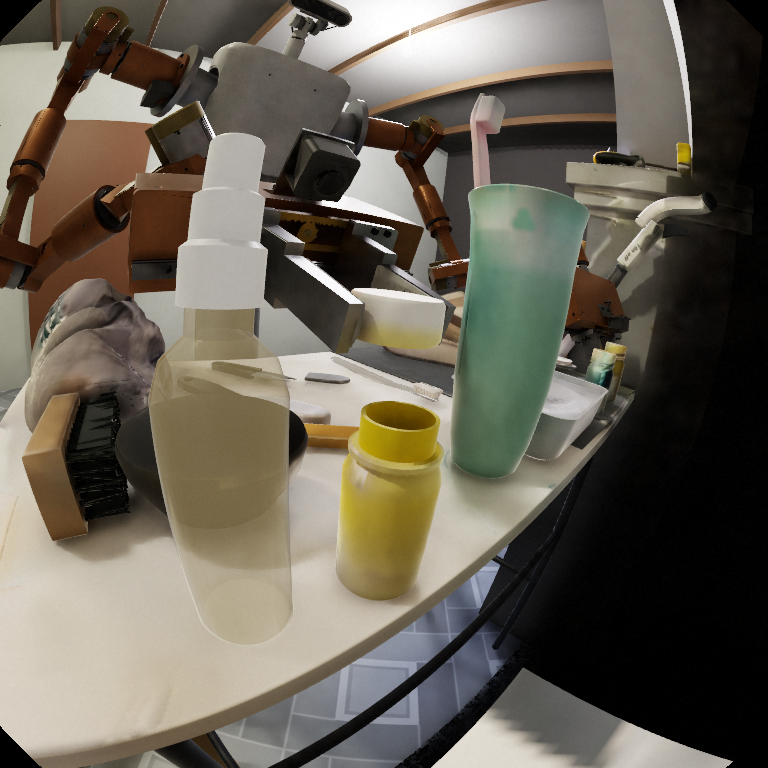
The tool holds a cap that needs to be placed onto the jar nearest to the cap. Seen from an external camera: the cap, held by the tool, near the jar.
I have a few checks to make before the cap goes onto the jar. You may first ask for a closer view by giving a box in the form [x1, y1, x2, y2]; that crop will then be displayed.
[260, 240, 490, 470]
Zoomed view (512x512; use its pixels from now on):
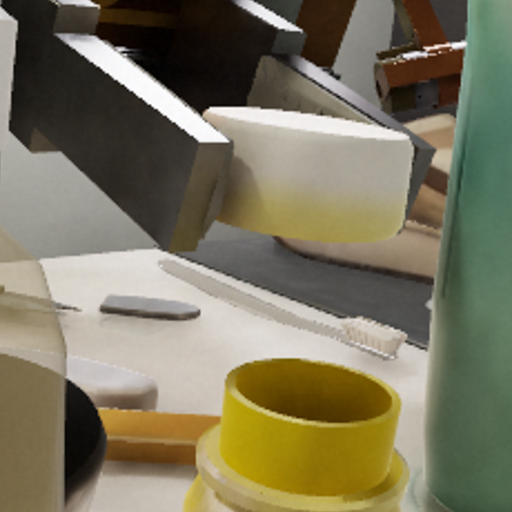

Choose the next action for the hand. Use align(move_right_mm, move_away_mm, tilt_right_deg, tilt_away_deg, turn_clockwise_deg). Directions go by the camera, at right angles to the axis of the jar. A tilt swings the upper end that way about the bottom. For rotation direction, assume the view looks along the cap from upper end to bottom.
align(6.1, -7.1, -1, 2, 0)

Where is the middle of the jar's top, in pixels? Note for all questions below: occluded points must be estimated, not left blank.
[313, 389]

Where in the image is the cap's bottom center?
[295, 215]

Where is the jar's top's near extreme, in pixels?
[311, 425]

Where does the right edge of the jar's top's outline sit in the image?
[402, 401]

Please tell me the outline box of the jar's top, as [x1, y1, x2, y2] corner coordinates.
[225, 358, 401, 427]

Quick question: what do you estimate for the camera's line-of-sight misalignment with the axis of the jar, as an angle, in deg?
69°

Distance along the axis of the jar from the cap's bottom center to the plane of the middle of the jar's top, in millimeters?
23.7 mm

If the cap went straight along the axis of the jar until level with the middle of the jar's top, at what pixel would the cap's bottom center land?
[275, 367]

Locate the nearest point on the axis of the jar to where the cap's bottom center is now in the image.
[336, 229]
